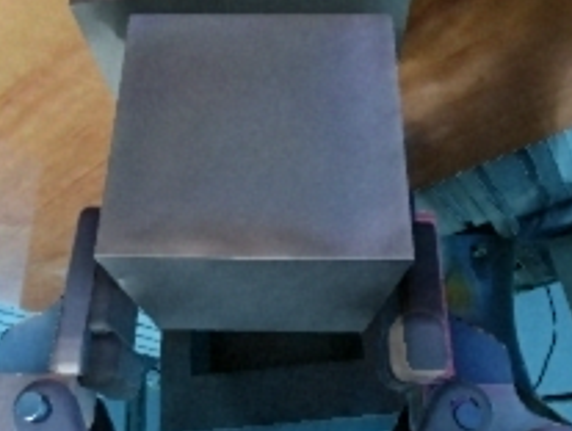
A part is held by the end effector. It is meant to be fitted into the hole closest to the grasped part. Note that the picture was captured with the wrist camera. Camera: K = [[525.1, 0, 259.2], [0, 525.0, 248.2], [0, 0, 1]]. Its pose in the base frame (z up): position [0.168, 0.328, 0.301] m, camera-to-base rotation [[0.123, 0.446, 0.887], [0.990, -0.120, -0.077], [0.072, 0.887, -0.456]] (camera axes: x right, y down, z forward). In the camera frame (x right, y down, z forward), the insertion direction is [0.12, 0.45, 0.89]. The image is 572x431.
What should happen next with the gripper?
Tilt the part's rear end 4° left and 6° away from the camera, pivoting on its leading end. Roll it 6° counterclockwise, as seen from its rear end. Shift the part 2.0 mm left. Then push it straight in.
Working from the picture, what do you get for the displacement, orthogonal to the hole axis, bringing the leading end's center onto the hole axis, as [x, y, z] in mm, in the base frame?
[0.0, -2.0, -0.1]
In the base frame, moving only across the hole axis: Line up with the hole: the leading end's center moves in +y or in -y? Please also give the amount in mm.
-y, 2.0 mm
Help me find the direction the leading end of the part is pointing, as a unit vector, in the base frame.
[0.99, -0.09, -0.09]
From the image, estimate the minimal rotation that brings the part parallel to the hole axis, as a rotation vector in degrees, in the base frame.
[0, -5, 5]
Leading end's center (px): [262, 236]
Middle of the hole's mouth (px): [269, 286]
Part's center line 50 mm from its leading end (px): [257, 147]
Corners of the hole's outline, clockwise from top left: [189, 225], [340, 207], [364, 358], [190, 376]
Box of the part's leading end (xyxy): [158, 153, 363, 333]
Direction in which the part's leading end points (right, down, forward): [0.02, 0.37, 0.93]
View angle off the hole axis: 23°
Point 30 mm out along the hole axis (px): [259, 251]
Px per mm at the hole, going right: 2.7
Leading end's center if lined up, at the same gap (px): [255, 237]
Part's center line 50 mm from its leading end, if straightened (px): [235, 131]
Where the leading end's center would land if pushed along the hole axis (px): [274, 286]
